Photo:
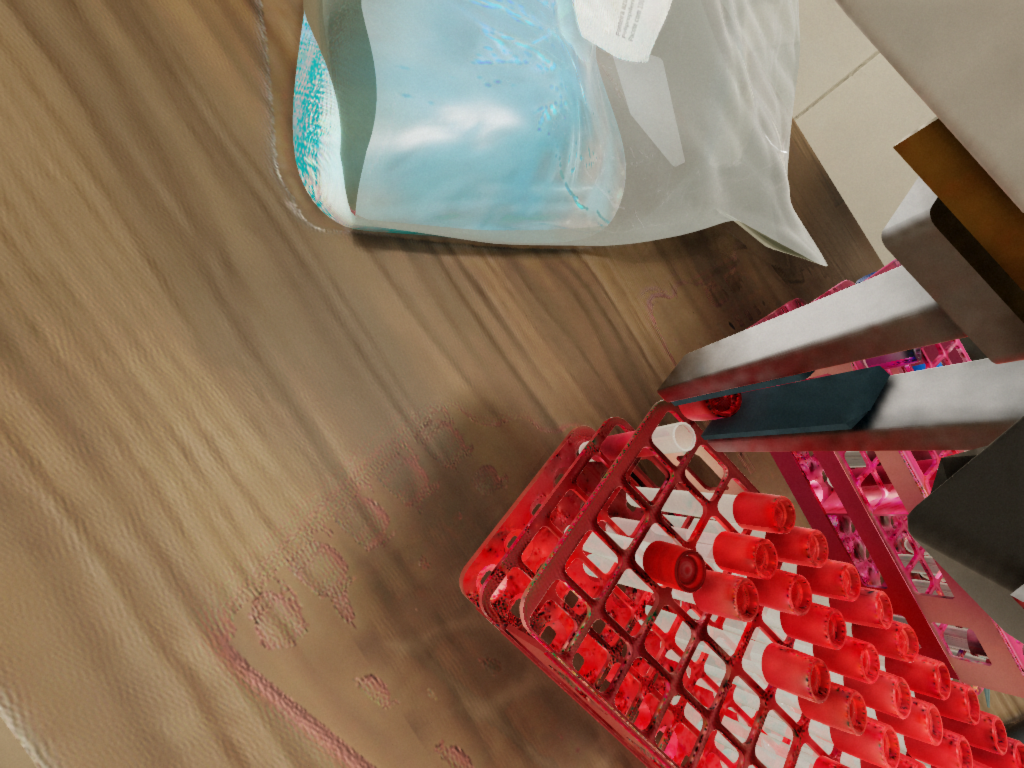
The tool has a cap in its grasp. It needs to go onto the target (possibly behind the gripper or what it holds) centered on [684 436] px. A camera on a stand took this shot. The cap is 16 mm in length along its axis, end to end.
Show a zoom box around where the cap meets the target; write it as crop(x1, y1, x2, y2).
crop(660, 330, 810, 480)
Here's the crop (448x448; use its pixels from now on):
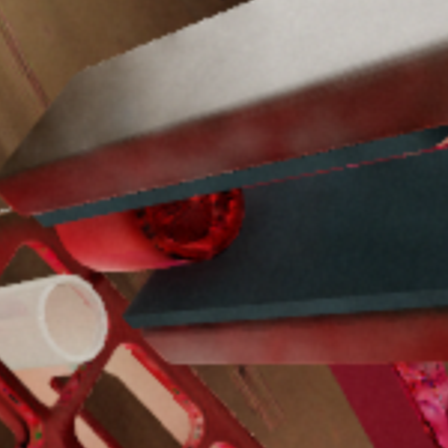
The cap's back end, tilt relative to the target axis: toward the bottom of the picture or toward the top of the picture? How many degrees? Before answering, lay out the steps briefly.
Leading end at (103, 213)
10 mm back along its center line: (156, 205)
If it were straight, that would be at (167, 197)
The difference has a component of 6.1 px toward the bottom of the picture
At about 8.68 px/mm, that's 6.1 / 8.68 = 0.7 mm
Its back end leans asin(0.7 / 10) = 4° that way, so its leading end points toward the top of the picture
=> Down, 4 degrees
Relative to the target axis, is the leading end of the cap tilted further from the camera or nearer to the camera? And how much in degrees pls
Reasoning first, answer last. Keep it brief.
If it were straight, the cap would be seen about 46° from end-on
It's seen about 35° from end-on
Its back end leans 46 - 35 = 11° nearer to the camera, so its leading end points further from the camera
=> Further, 11 degrees
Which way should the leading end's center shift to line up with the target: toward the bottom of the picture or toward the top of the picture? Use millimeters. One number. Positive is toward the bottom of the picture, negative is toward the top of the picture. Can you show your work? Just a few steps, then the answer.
Leading end at (103, 213), target at (73, 318)
Gap along the axis ≈ 8.0 mm
Pushed straight on, it lands at (57, 225)
Its miss has a component of 94.8 px toward the top of the picture
Scale that way ≈ 7.92 px/mm
Offset = 94.8 / 7.92 = 12.0 mm
=> +12.0
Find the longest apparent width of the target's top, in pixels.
91 px
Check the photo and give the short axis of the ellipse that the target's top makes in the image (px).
68 px
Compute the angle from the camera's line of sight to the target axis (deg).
44 degrees
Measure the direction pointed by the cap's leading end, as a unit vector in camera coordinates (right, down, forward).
[-0.21, 0.13, 0.97]
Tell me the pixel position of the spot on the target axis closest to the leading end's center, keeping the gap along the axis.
(121, 310)
